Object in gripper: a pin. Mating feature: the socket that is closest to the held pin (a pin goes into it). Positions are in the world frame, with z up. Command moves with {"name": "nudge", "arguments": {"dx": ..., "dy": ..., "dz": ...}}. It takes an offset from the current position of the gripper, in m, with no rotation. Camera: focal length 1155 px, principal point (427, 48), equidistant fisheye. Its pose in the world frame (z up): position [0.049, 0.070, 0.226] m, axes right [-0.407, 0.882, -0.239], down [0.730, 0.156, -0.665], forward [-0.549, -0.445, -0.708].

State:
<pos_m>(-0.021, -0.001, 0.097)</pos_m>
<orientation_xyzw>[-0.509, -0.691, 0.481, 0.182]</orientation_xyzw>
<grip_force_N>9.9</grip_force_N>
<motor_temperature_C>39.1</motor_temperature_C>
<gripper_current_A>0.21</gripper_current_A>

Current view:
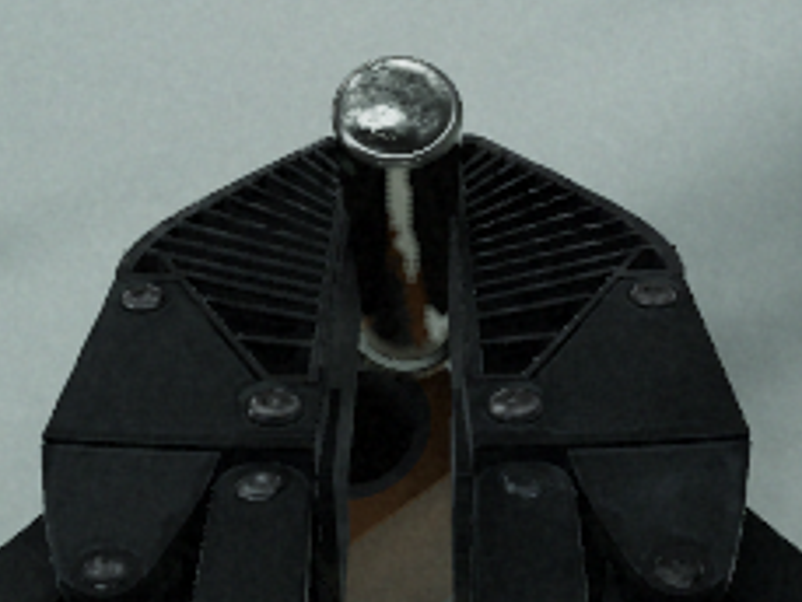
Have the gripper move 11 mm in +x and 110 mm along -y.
{"name": "nudge", "arguments": {"dx": 0.011, "dy": -0.110, "dz": 0.000}}

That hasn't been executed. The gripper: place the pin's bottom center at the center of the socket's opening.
{"name": "nudge", "arguments": {"dx": 0.016, "dy": -0.003, "dz": -0.007}}
